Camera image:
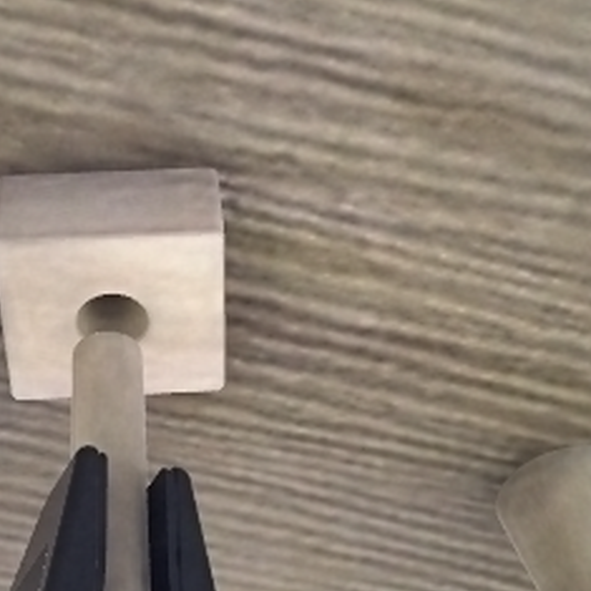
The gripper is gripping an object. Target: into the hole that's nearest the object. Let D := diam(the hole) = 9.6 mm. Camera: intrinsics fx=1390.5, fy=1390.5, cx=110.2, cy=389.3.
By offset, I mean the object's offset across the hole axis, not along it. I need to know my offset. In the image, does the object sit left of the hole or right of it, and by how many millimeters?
Left of it, 0.7 mm

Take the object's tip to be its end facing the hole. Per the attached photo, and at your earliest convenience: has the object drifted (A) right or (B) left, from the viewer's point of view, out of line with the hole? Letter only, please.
B

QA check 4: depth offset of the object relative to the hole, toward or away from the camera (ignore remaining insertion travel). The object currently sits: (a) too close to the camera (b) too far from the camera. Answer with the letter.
a

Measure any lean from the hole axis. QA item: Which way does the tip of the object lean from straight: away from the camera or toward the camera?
The tip leans 5° toward the camera.

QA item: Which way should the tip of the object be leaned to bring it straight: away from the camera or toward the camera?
The tip should be leaned 5° away from the camera.

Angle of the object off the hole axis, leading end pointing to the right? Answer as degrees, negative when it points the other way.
-1

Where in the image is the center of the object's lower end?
(107, 353)

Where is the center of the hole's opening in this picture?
(112, 324)

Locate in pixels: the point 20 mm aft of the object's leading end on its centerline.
(109, 479)

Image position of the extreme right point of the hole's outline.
(148, 323)

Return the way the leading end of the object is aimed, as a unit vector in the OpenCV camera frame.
[-0.02, -0.75, 0.66]

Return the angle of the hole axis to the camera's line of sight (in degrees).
41

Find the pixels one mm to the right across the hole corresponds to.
7.4

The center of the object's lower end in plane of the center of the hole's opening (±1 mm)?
no

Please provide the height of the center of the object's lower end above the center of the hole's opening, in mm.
13.5

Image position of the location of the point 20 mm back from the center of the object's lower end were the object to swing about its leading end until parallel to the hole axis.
(107, 470)

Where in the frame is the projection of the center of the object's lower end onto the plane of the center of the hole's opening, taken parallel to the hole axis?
(106, 284)

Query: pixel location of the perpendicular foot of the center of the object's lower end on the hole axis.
(112, 392)

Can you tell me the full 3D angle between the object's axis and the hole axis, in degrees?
5
